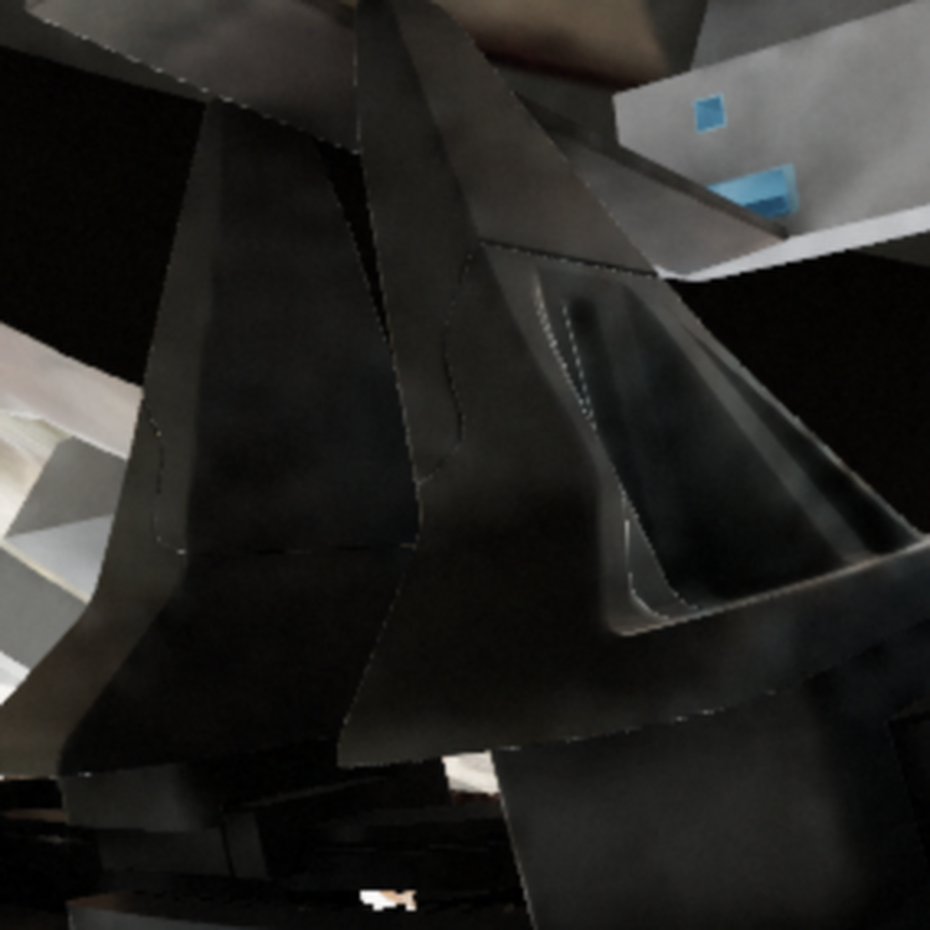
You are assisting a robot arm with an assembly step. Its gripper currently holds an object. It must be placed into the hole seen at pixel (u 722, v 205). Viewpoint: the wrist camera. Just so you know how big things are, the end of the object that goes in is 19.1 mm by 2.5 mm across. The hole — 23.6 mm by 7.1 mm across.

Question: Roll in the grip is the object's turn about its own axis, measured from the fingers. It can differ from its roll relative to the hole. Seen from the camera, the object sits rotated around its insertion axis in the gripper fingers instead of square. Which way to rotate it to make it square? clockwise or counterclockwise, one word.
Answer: counterclockwise
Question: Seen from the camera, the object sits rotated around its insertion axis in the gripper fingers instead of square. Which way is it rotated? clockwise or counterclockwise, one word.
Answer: clockwise
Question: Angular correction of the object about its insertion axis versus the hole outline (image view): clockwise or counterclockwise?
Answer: clockwise
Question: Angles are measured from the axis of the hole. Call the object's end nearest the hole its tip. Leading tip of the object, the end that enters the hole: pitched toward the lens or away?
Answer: Toward the lens
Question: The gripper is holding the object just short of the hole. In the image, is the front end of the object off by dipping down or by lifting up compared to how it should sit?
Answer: down
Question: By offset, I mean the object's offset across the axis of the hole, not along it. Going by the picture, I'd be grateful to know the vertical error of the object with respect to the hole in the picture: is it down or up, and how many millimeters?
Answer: Down, 7.3 mm
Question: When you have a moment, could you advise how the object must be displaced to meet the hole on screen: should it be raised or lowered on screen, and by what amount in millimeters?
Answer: Raised, 7.3 mm
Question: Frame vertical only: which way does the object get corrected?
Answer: Toward the top
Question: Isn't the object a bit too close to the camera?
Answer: Yes
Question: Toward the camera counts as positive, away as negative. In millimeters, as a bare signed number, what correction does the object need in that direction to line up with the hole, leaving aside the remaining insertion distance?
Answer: -5.9
